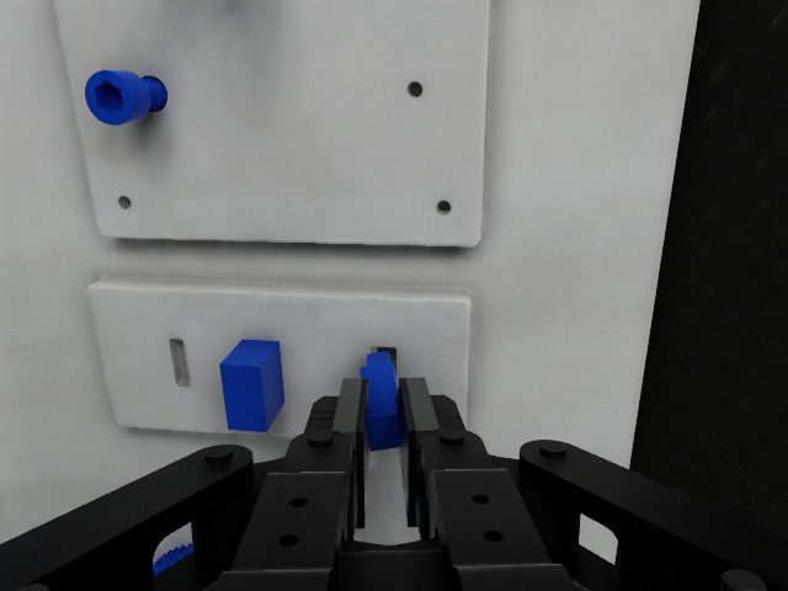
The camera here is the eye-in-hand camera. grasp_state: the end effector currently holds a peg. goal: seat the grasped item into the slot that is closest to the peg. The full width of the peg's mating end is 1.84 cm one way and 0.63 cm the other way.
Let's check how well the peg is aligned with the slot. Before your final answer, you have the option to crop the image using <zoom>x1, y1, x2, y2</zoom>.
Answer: <zoom>290, 310, 460, 480</zoom>
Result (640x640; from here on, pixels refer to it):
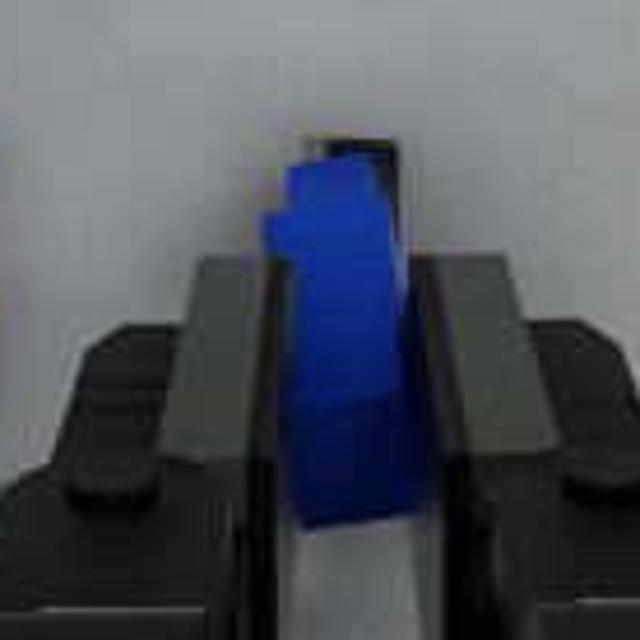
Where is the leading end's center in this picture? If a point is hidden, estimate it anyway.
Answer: [348, 263]
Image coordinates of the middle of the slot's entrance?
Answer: [352, 250]
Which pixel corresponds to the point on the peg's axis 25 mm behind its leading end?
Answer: [351, 448]
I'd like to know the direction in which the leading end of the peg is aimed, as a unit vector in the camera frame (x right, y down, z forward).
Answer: [-0.03, -0.37, 0.93]
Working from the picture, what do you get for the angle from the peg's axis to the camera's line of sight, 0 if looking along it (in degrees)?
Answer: 30°
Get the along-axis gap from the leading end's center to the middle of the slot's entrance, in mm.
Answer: 2 mm
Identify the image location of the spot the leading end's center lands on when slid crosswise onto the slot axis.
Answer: [347, 265]
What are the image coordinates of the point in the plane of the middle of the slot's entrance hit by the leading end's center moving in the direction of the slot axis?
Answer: [353, 248]
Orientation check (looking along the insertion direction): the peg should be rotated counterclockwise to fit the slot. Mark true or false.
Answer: False
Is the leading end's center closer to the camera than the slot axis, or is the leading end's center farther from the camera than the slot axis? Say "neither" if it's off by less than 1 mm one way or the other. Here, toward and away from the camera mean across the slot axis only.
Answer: neither
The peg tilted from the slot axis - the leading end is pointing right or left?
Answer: Left
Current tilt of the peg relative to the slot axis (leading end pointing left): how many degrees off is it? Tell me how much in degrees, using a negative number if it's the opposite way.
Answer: 9
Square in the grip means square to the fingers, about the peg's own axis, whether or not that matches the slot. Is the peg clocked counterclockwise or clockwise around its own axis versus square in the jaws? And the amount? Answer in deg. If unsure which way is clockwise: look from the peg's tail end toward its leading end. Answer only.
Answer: Counterclockwise, 10°
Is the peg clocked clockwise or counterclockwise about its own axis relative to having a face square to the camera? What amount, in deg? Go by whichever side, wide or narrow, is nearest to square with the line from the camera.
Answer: Counterclockwise, 9°
